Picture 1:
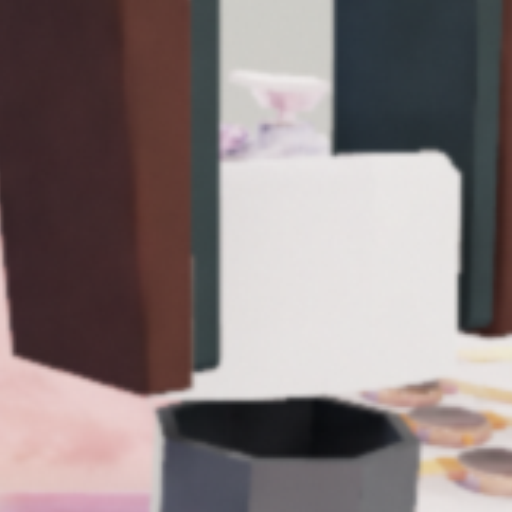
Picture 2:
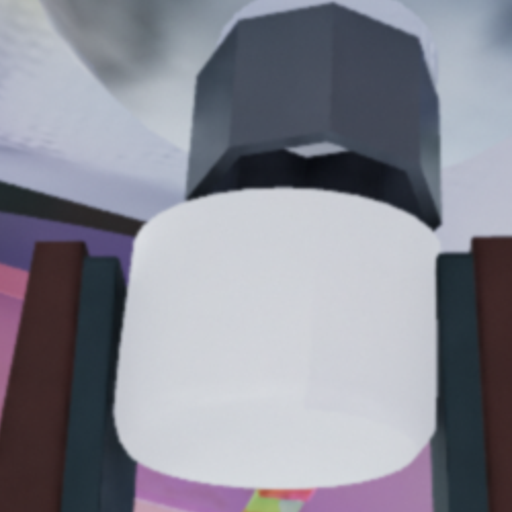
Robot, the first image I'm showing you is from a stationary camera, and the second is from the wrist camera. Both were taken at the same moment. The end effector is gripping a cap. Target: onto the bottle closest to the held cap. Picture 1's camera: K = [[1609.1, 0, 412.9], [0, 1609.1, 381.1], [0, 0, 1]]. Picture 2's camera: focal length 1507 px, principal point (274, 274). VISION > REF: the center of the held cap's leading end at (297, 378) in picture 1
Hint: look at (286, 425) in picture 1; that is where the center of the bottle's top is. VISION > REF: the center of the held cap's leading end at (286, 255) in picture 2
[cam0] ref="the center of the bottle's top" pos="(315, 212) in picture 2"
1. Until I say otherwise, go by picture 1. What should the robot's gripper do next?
Tilt the cap's back end 7.7° to the right and 8.0° nearer to the camera, pivoting on its leading end. Shift the cap 3.1 mm nearer to the camera. Then guide it straight on.

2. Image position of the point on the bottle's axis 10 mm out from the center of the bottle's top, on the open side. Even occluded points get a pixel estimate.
(294, 312)

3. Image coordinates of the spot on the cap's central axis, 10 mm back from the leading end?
(290, 264)

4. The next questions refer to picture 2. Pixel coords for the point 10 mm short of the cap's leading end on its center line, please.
(284, 358)

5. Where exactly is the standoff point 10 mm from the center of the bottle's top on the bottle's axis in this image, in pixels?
(312, 304)

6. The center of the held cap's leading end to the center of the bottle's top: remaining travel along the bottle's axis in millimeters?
3.5 mm

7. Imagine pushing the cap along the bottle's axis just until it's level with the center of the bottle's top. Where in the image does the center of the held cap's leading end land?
(288, 224)

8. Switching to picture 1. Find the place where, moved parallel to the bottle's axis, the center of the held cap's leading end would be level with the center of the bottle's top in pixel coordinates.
(294, 416)
